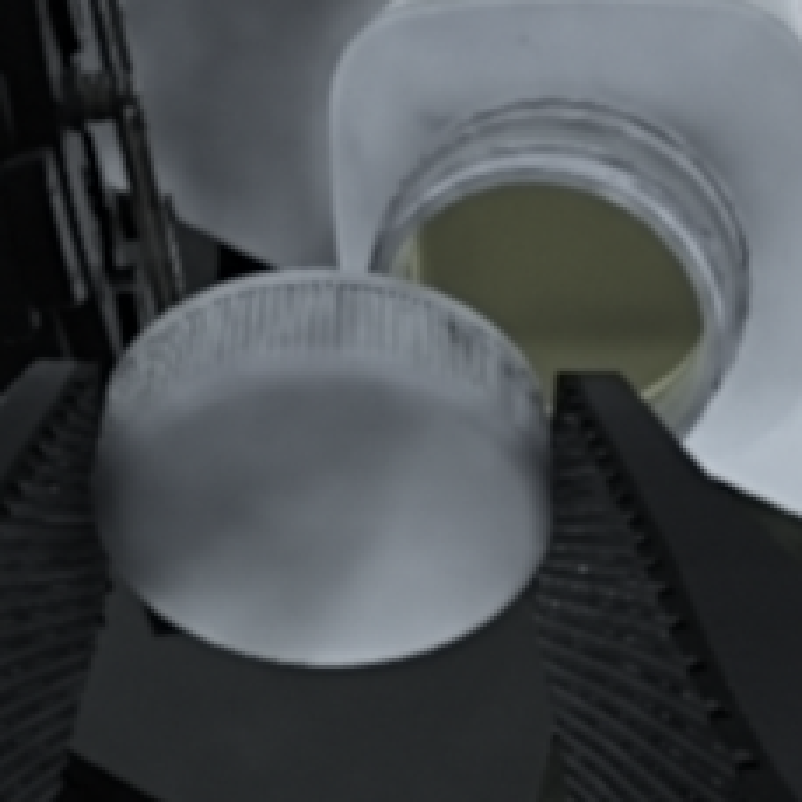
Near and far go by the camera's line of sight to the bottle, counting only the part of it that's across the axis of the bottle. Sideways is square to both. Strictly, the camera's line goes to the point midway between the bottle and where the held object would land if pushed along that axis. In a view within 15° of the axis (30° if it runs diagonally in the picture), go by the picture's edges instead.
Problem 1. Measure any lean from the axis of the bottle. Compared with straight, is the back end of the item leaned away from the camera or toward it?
Away from the camera
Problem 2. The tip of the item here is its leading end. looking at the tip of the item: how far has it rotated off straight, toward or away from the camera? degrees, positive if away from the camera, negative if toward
-8°
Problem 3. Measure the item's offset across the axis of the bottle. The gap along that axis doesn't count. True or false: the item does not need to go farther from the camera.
True
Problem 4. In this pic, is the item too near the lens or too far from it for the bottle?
Too far
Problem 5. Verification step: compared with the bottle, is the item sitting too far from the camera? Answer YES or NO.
YES
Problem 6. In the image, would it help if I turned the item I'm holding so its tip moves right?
Yes
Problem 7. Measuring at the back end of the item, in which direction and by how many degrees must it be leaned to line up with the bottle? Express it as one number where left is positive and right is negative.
+20°
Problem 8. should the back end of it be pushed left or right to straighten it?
left
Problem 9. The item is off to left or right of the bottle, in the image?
Left
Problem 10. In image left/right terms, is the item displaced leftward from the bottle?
Yes
